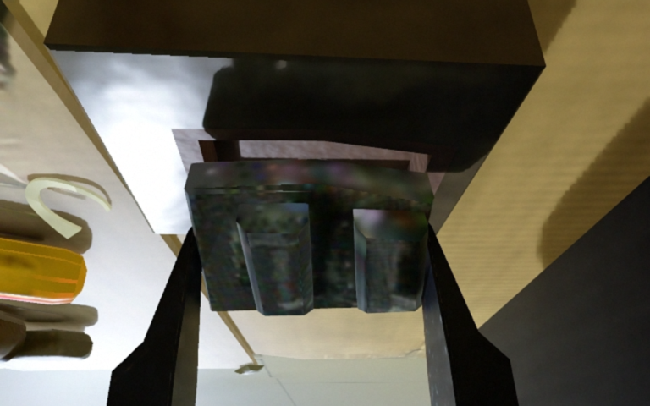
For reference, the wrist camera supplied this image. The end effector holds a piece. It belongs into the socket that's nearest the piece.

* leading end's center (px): (311, 225)
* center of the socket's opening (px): (313, 188)
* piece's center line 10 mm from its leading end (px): (311, 254)
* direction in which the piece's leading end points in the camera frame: [-0.03, -0.66, 0.75]
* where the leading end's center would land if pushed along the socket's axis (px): (311, 188)
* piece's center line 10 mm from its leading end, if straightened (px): (310, 262)
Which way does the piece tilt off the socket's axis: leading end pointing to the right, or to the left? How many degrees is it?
1° left
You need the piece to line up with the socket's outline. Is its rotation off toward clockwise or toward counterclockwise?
It's off toward counterclockwise.
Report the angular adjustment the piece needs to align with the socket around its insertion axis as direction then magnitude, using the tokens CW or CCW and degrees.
CW 2
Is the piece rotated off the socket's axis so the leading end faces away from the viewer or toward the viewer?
away
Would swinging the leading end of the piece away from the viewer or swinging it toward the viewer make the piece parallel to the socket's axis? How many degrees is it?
21° toward
